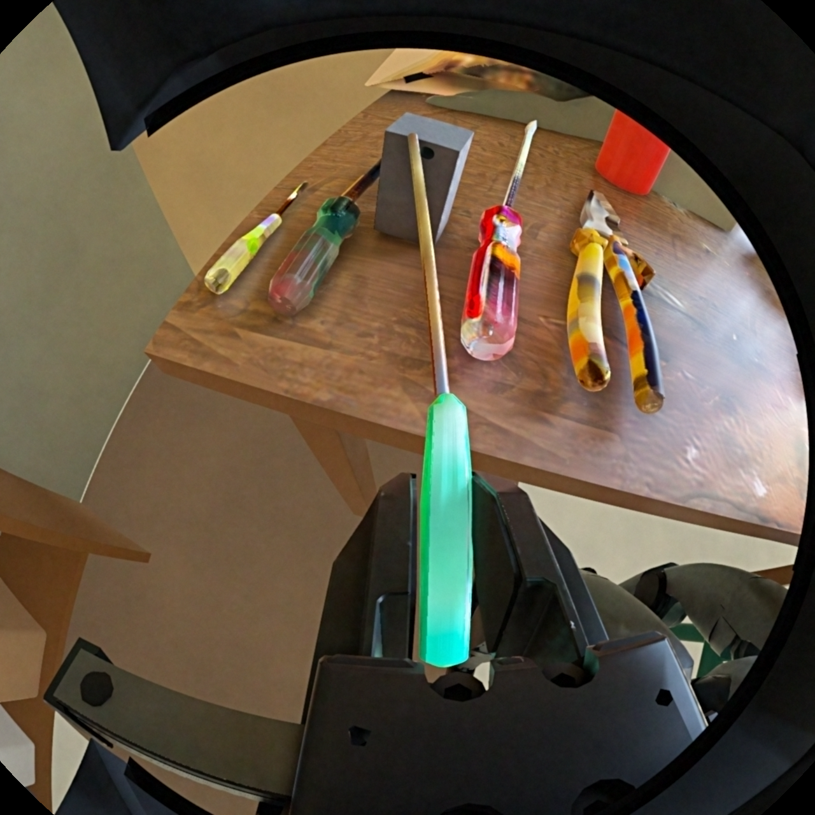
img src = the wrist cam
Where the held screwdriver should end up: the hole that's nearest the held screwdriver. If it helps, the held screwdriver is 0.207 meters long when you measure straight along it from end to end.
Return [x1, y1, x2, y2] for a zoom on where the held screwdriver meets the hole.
[370, 80, 470, 180]
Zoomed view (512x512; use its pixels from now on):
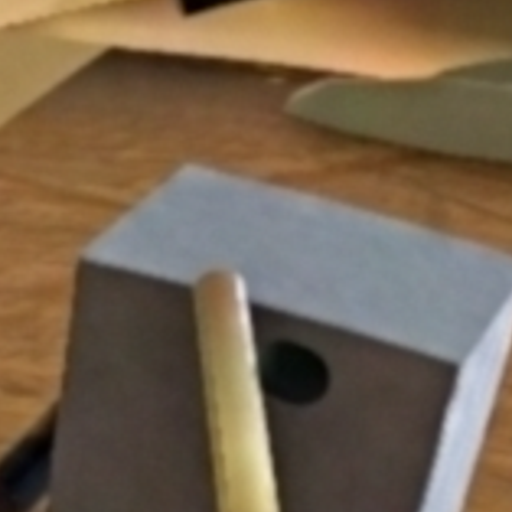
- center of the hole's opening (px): (291, 373)
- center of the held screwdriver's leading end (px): (218, 285)
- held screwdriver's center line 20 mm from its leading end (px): (223, 405)
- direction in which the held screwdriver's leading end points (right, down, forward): [-0.01, -0.96, 0.26]
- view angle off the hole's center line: 29°
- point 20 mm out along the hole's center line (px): (222, 456)
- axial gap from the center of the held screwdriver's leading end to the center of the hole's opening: 3.1 mm
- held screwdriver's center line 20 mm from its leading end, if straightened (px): (140, 364)
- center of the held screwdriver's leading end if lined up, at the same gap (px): (281, 385)
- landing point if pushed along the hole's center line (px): (229, 275)

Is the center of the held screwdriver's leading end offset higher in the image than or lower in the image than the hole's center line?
higher

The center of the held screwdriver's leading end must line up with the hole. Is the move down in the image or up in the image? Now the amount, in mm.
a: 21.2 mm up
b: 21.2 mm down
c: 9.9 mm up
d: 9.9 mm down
d

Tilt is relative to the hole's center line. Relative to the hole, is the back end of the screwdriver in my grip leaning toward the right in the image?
Yes

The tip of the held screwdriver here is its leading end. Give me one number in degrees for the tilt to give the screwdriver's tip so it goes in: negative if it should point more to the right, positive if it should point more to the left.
-20°

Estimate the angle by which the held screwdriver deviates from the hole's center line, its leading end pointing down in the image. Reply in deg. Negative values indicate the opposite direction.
-11

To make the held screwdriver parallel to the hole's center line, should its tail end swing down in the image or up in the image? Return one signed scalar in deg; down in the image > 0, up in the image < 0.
-11
